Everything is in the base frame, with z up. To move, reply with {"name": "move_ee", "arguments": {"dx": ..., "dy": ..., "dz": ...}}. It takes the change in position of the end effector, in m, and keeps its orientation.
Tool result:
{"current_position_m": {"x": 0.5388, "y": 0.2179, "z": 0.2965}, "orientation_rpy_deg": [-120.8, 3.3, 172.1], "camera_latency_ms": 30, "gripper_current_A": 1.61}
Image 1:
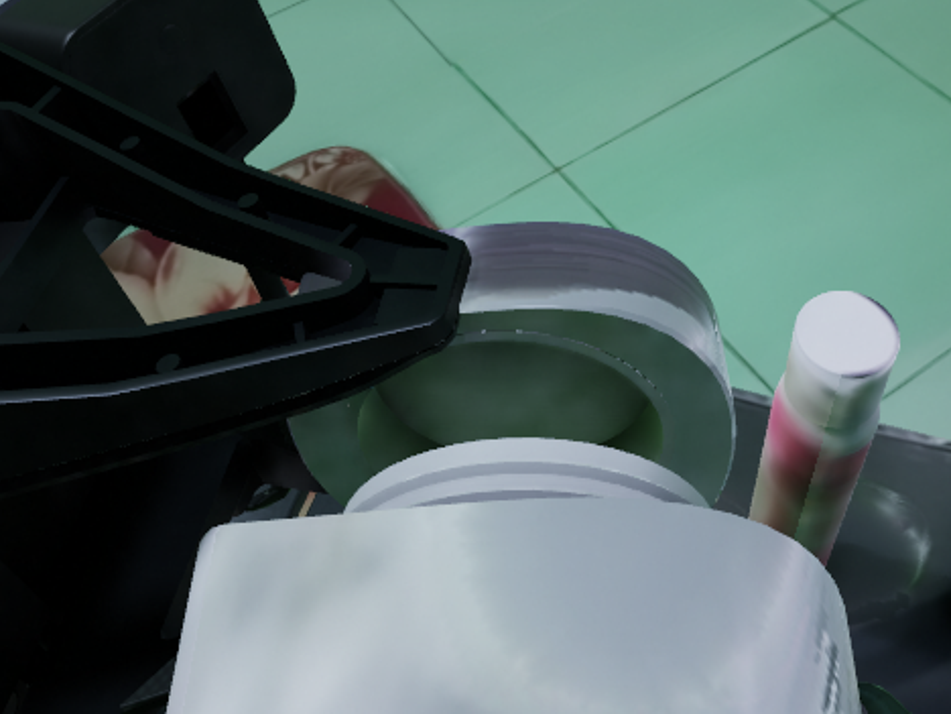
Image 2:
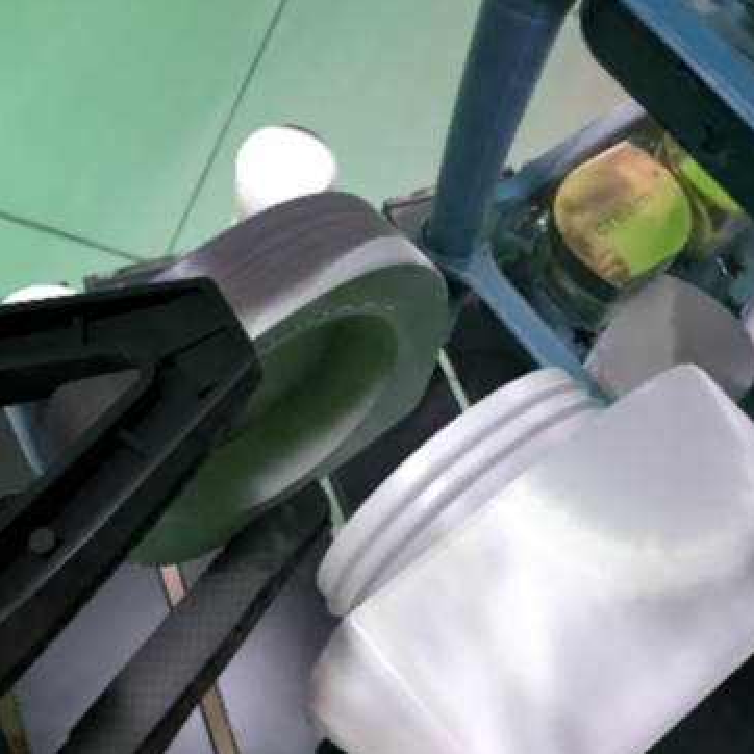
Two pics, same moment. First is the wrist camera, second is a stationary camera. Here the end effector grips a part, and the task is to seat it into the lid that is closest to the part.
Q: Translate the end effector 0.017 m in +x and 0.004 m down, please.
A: {"name": "move_ee", "arguments": {"dx": 0.0170, "dy": 0.0000, "dz": -0.0040}}
